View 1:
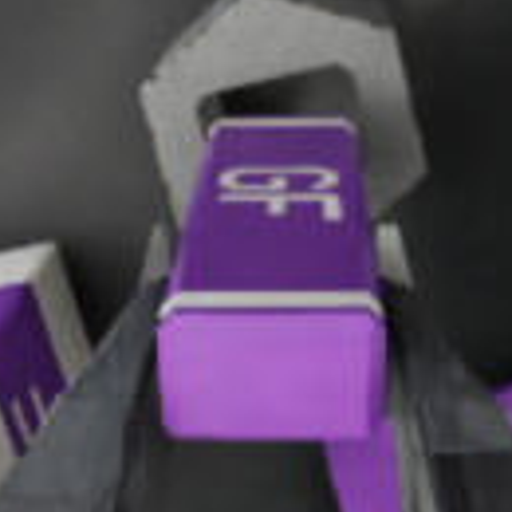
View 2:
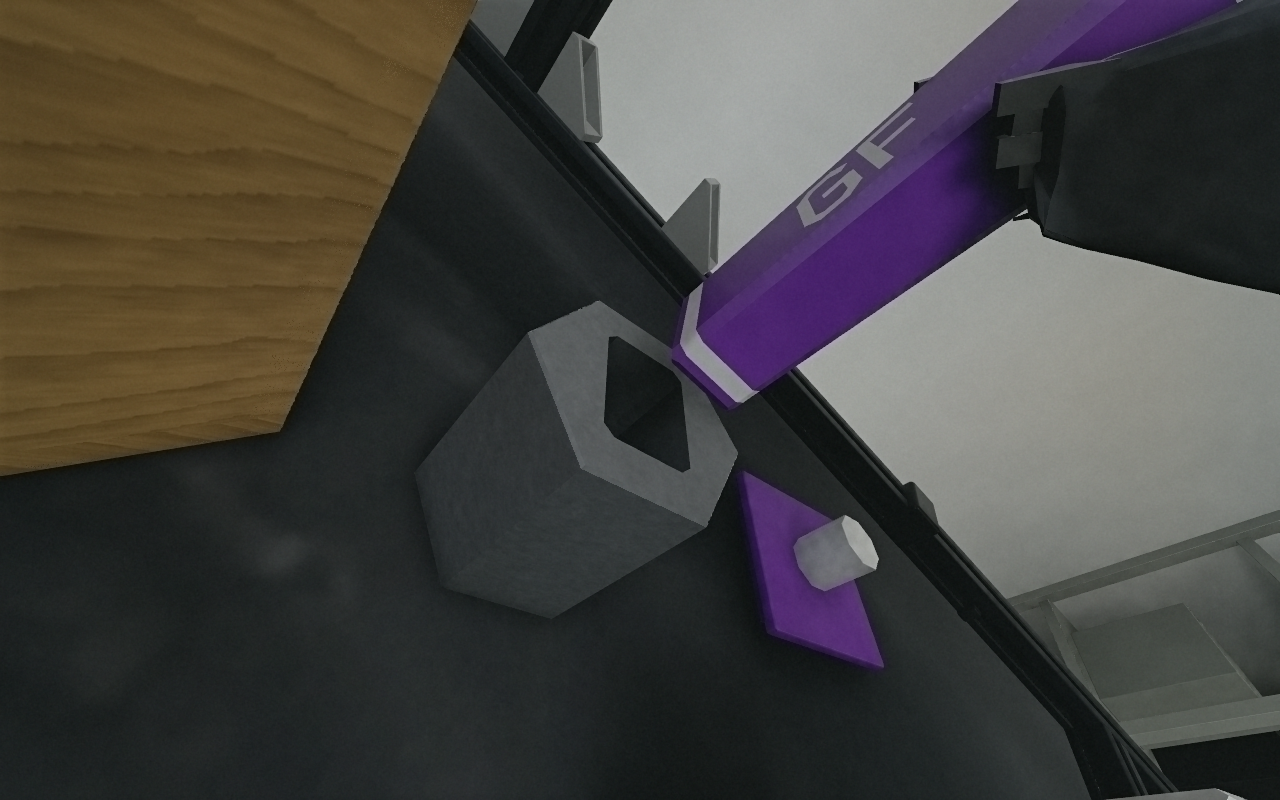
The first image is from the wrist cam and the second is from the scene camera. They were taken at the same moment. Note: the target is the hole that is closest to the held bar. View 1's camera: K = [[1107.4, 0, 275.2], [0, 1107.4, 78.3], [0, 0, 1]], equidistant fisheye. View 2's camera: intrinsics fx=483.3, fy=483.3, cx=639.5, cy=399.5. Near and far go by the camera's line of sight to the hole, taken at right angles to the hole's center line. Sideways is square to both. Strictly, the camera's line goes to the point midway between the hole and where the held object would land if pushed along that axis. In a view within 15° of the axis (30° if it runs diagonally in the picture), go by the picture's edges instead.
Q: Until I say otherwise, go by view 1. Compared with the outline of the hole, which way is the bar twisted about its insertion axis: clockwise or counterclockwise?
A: It's twisted clockwise.
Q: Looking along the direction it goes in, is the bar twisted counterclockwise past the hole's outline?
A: No.
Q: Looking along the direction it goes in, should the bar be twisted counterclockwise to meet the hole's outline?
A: Yes.
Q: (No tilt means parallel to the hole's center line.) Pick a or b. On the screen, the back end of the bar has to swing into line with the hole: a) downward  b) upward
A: b
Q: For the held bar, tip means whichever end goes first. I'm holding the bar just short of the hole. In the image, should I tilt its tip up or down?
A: Down
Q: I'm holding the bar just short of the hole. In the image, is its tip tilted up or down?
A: Up
